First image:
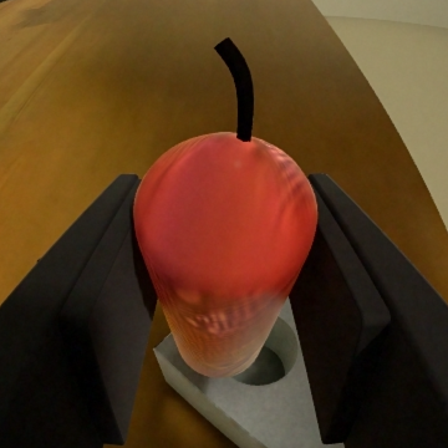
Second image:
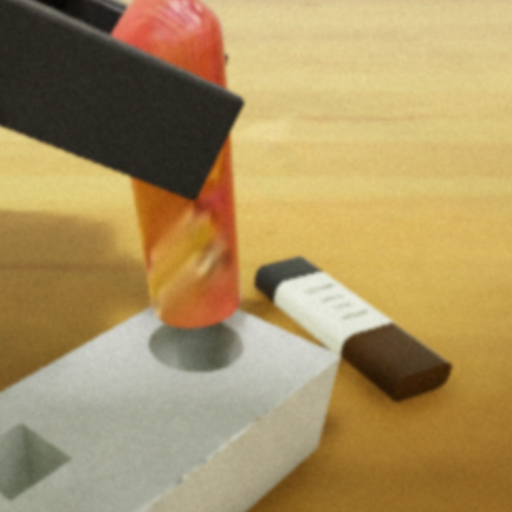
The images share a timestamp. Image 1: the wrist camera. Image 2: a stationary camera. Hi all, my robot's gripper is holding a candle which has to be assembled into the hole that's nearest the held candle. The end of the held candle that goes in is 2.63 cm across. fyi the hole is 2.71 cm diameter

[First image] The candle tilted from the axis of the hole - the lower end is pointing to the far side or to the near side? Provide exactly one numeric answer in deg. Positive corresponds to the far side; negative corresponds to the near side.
9.3
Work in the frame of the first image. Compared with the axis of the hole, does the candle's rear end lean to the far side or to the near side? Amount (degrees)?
9.3° to the near side
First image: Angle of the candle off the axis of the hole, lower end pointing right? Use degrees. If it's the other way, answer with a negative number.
-1.4
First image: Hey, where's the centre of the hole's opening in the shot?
(256, 346)
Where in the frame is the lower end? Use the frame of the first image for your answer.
(219, 337)
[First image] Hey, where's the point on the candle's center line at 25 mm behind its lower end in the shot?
(219, 310)
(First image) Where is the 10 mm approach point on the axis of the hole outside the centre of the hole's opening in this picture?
(259, 333)
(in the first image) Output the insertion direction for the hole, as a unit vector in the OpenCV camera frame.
[0.01, 0.67, 0.74]
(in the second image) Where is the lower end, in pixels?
(196, 303)
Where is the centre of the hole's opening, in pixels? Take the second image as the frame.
(195, 344)
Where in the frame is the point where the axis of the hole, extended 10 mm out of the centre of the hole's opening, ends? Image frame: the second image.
(198, 313)
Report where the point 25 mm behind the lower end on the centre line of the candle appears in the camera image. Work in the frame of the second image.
(188, 223)
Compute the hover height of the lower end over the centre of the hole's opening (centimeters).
0.61
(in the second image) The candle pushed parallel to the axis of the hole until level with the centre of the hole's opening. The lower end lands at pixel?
(195, 321)
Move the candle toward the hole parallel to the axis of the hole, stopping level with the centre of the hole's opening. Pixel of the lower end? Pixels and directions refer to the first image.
(219, 344)
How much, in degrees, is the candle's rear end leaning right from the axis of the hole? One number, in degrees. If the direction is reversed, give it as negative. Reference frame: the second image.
-9.4
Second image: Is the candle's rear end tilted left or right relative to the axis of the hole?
left
